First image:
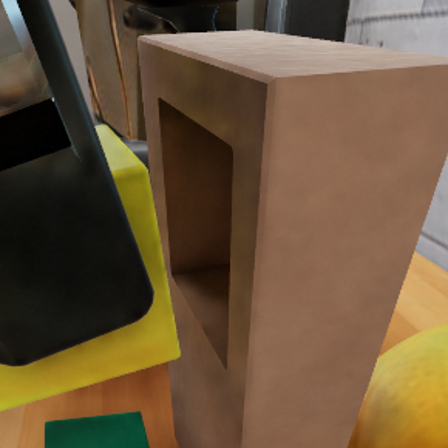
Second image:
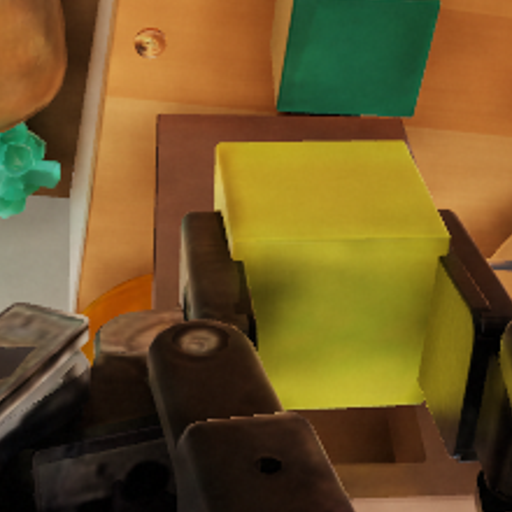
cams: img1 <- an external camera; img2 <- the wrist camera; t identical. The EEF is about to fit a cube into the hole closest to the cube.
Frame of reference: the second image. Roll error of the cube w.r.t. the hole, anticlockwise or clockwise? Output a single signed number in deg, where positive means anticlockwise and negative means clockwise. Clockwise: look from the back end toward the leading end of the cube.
2
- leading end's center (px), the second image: (312, 350)
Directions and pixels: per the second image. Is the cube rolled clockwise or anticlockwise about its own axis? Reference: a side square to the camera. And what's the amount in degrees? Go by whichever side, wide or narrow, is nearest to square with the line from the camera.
anticlockwise, 11 degrees
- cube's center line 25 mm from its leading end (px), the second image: (324, 213)
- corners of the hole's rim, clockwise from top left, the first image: (157, 96), (233, 147), (227, 371), (170, 274)
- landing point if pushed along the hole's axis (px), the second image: (307, 388)
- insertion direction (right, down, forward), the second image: [-0.01, 0.86, 0.51]
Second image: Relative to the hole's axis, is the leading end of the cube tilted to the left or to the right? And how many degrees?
right, 1 degree
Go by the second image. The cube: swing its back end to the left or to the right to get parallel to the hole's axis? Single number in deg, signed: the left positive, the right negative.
-1
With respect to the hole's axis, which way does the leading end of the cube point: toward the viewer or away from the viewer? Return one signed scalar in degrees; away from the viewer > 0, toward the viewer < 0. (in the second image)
-4
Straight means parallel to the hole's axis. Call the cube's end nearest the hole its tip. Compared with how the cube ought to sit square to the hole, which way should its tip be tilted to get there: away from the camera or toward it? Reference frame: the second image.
Away from the camera
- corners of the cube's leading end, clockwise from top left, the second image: (210, 300), (386, 295), (424, 405), (224, 414)
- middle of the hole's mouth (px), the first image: (191, 232)
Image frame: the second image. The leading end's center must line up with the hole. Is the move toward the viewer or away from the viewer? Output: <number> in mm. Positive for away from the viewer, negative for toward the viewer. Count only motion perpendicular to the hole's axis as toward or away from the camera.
0.1
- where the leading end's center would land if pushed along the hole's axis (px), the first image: (191, 230)
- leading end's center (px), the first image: (144, 238)
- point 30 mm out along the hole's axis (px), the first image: (2, 262)
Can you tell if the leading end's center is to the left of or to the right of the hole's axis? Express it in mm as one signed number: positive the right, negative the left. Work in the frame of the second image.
0.3
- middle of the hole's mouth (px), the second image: (305, 387)
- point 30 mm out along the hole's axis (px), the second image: (323, 237)
